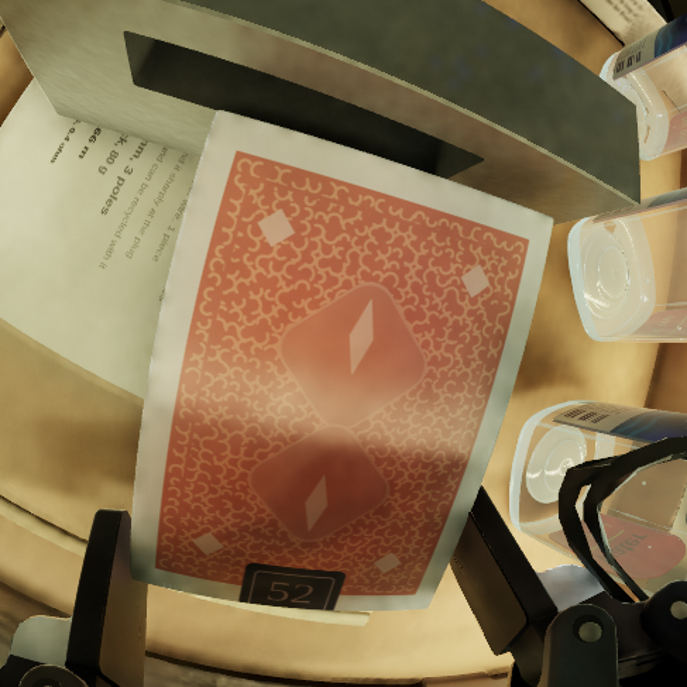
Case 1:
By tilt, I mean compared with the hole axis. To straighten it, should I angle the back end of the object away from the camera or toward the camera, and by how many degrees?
Toward the camera, 9.3 degrees
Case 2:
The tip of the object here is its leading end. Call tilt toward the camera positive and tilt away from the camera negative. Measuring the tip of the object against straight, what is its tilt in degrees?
+9.3°
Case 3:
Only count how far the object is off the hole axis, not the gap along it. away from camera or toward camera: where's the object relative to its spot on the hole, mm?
away from camera, 6.0 mm
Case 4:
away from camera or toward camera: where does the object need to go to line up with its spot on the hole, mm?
toward camera, 6.0 mm
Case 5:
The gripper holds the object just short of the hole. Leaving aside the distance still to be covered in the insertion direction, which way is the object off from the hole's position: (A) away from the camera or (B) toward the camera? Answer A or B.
A
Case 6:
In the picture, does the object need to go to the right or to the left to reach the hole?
It needs to go to the left.
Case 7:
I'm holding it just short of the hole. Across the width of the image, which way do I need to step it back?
To the left.
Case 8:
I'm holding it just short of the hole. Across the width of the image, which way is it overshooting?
To the right.
